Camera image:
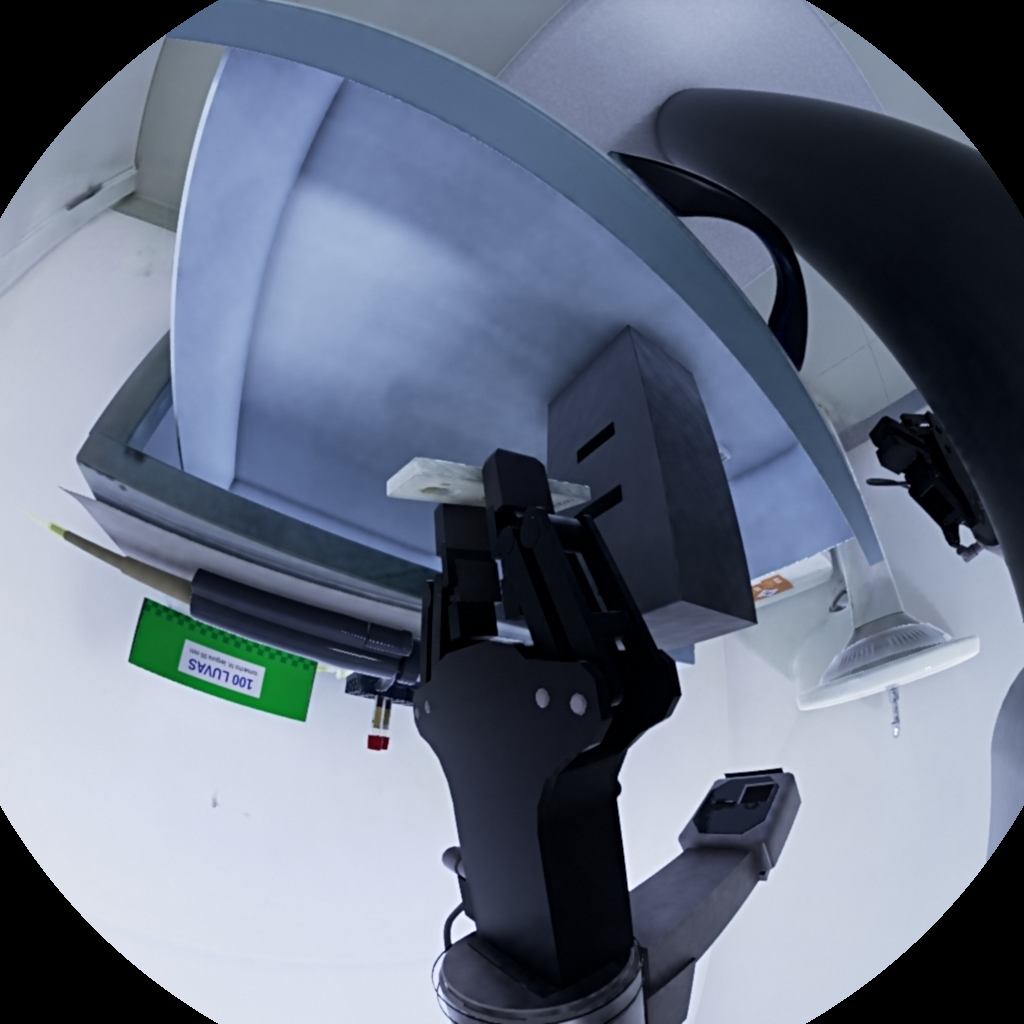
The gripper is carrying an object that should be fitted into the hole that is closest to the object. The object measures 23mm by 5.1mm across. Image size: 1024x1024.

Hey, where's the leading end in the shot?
(570, 501)

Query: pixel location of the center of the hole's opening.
(599, 506)

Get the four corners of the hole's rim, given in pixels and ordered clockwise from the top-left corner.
(578, 512), (621, 483), (622, 500), (579, 528)

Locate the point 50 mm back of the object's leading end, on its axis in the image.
(454, 485)

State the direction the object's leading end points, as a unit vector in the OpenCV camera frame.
[0.79, 0.08, 0.60]

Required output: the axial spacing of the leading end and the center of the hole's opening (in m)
0.0142 m

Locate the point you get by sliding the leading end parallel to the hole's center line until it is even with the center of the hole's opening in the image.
(597, 513)

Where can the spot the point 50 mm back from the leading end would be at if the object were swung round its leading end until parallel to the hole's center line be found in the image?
(450, 450)

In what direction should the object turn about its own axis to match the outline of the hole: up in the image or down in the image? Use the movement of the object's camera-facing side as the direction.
up

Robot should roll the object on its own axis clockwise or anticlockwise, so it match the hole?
anticlockwise

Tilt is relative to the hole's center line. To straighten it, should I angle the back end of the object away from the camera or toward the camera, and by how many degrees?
Away from the camera, 15 degrees

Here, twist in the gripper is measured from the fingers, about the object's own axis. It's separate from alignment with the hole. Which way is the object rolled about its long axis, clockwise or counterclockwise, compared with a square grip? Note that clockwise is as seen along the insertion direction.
clockwise

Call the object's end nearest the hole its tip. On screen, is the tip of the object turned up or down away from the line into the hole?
up

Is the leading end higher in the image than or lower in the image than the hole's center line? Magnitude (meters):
lower, 0.0026 m

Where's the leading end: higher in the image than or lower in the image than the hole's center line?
lower
